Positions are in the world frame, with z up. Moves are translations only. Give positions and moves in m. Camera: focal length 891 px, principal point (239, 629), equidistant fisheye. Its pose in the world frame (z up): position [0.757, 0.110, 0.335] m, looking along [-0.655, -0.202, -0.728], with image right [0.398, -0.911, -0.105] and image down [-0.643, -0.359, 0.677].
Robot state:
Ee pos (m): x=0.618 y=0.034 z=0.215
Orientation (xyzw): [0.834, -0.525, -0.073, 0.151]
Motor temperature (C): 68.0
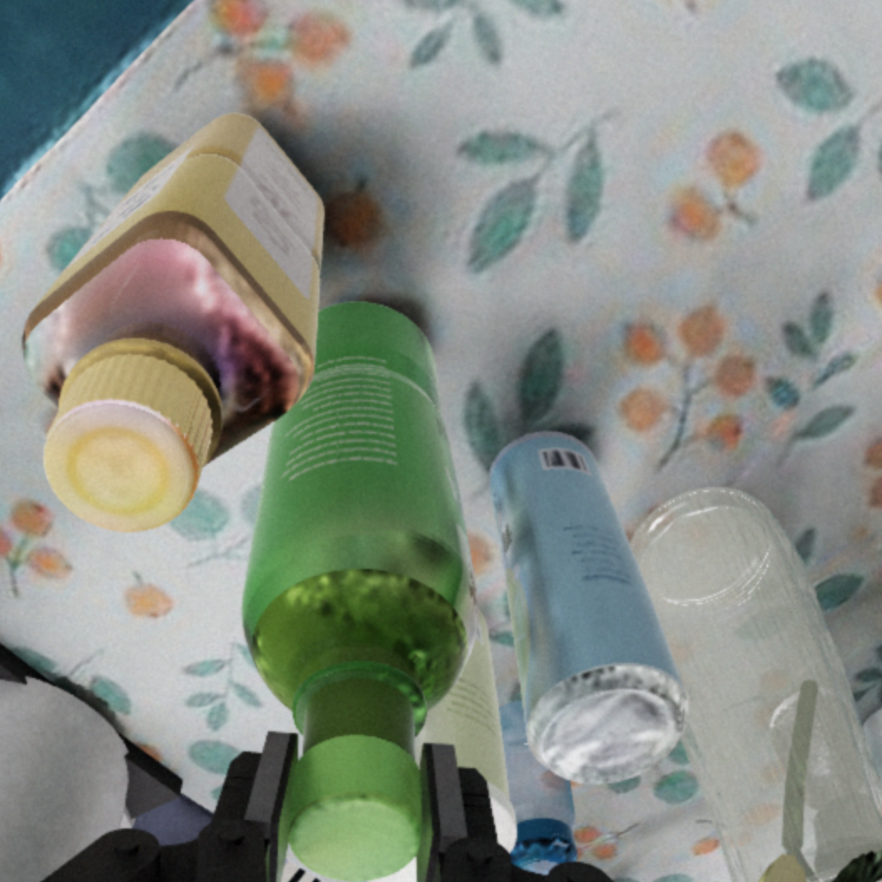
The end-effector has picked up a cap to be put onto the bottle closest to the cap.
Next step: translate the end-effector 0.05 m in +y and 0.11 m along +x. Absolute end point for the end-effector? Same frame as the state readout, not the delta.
x=0.728 y=0.084 z=0.215
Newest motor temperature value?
68.0 C
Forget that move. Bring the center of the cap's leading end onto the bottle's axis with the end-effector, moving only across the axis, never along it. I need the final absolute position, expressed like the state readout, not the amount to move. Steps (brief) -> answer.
Now at x=0.618 y=0.034 z=0.215
Move by x=0.001 y=0.000 z=0.000
x: 0.618 + 0.001 = 0.619
y: 0.034 + 0.000 = 0.034
z: 0.215 + 0.000 = 0.215
Answer: x=0.619 y=0.034 z=0.215
